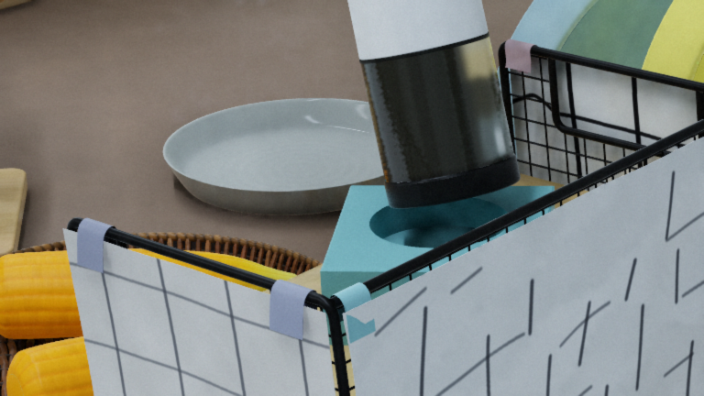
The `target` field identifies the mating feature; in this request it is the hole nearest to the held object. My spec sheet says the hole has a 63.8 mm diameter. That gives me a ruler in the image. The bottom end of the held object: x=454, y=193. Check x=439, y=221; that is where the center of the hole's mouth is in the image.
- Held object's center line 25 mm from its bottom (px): x=443, y=139
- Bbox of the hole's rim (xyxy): [369, 195, 509, 248]
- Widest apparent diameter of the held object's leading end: 135 px
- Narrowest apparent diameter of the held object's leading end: 16 px
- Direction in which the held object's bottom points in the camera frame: [0.21, 0.97, 0.11]
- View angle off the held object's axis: 83°
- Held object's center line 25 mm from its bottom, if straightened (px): x=453, y=141
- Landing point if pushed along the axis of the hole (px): x=455, y=216
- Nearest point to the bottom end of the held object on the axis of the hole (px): x=438, y=197
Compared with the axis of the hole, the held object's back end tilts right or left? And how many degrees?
10° left
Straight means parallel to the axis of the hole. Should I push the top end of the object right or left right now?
Right
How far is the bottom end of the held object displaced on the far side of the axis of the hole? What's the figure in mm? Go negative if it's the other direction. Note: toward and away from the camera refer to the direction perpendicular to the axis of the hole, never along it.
4.8
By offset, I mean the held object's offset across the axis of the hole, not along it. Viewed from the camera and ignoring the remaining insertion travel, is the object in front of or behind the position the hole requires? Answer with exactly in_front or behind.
behind
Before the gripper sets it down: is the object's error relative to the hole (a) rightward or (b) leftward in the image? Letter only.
a
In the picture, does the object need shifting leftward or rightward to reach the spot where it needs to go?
It needs shifting leftward.
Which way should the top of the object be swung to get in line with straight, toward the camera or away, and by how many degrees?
Toward the camera, 14°
